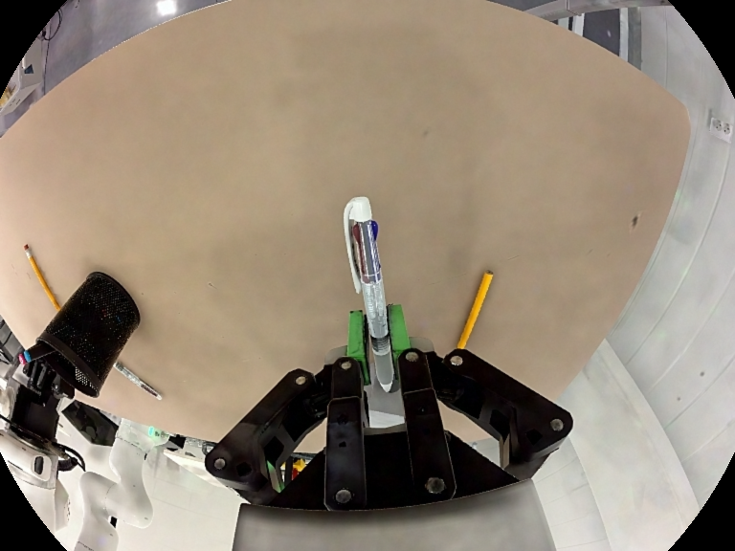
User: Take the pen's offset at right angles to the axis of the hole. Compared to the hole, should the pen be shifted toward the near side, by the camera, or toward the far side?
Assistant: Toward the far side, 7.4 mm.
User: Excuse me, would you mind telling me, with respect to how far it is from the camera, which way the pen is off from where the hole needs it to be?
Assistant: Too near the camera
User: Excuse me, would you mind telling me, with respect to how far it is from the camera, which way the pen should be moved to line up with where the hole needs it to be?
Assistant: Farther from the camera
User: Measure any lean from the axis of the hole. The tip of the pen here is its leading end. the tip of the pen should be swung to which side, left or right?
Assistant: left
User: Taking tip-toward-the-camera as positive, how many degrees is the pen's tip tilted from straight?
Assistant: 8 degrees
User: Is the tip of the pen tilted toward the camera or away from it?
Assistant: toward
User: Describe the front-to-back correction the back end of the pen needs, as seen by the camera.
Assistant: Leaning toward the camera
